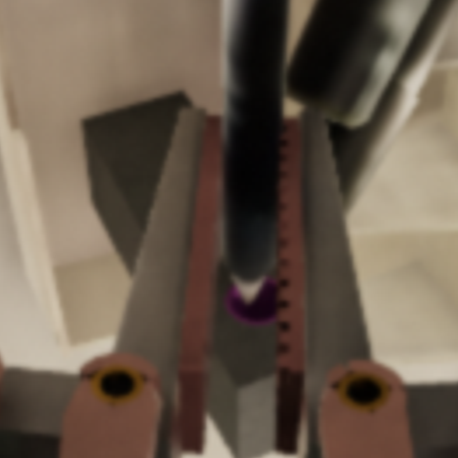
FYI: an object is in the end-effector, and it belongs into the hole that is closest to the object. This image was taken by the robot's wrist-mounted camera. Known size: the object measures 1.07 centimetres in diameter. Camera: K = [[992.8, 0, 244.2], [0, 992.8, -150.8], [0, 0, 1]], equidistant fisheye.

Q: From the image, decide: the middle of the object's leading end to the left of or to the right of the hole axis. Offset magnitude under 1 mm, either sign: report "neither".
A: Left
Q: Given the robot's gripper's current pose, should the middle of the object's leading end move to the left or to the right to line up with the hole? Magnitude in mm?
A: 1.9 mm right
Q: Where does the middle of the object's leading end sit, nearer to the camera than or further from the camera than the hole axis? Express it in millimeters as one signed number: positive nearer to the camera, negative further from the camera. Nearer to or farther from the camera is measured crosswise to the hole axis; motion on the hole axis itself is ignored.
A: 0.6
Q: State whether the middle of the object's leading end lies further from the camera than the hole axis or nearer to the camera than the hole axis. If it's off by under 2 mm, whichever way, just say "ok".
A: ok
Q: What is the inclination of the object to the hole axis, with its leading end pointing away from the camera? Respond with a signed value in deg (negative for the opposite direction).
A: 9
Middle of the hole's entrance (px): (257, 299)
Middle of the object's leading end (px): (248, 301)
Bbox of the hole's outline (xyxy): [229, 279, 284, 321]
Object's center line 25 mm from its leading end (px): (250, 237)
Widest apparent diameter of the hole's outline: 55 px
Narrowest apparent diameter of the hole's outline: 42 px
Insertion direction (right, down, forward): [0.00, 0.90, 0.43]
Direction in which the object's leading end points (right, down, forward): [-0.01, 0.82, 0.57]
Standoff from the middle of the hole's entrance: 0.3 mm
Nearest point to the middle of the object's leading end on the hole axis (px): (257, 299)
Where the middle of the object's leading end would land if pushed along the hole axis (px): (248, 302)
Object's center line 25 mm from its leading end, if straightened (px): (248, 221)
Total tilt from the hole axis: 9 degrees
